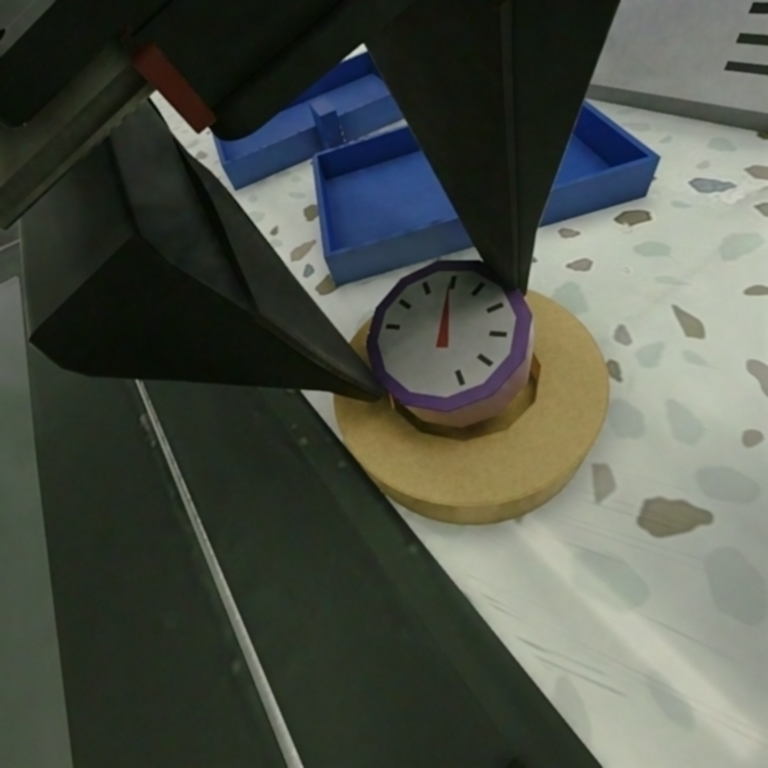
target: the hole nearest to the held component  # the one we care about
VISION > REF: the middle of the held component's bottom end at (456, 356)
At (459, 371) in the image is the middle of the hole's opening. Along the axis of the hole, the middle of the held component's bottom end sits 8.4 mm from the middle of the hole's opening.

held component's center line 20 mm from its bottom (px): (442, 330)
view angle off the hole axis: 35°
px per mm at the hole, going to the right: 2.9
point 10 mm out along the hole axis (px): (458, 353)
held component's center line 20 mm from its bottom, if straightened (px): (452, 314)
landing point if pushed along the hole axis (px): (457, 371)

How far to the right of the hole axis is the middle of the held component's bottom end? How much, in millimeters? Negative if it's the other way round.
-0.7

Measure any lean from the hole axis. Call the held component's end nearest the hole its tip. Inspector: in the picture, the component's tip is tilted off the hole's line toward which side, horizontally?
Right

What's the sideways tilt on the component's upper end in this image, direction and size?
Left, 9°

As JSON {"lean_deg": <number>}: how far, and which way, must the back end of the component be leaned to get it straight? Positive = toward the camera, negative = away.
{"lean_deg": -14}

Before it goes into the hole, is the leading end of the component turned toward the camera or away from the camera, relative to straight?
away
